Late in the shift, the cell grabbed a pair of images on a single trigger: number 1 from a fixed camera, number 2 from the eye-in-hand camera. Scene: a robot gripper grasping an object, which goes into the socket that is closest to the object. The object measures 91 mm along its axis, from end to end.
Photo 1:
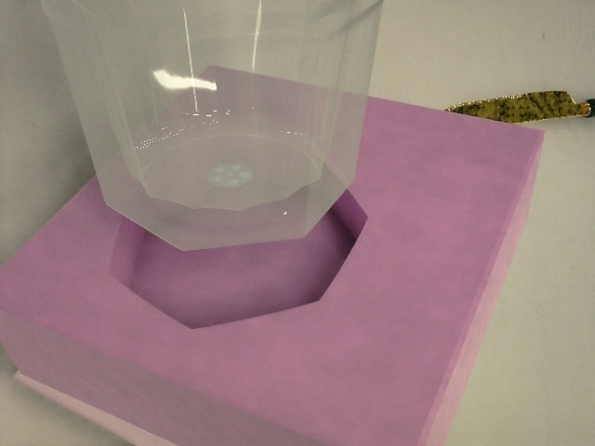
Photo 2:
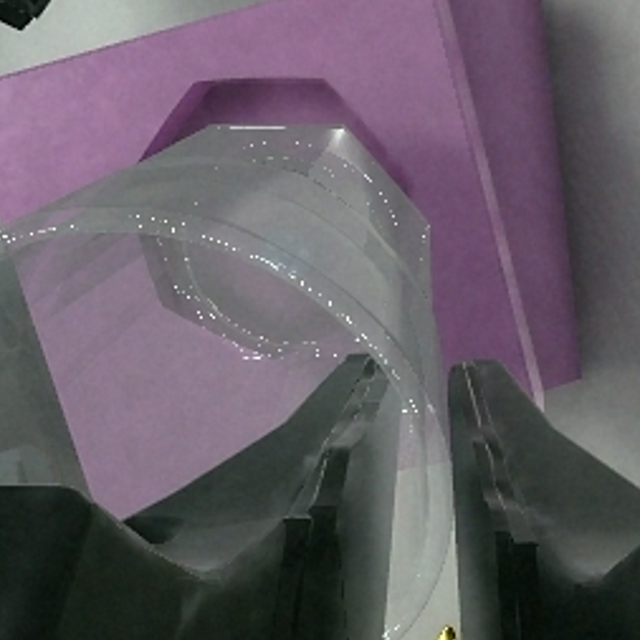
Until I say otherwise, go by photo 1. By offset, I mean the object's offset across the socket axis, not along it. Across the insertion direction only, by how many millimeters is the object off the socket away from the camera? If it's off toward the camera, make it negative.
+9.6 mm

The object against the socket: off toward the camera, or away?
away

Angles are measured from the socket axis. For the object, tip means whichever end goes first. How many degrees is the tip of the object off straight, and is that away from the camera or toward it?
7°, toward the camera

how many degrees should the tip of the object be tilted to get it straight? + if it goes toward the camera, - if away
-7°

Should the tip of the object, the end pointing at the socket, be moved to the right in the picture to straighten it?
Yes

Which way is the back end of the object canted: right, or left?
It's canted right.
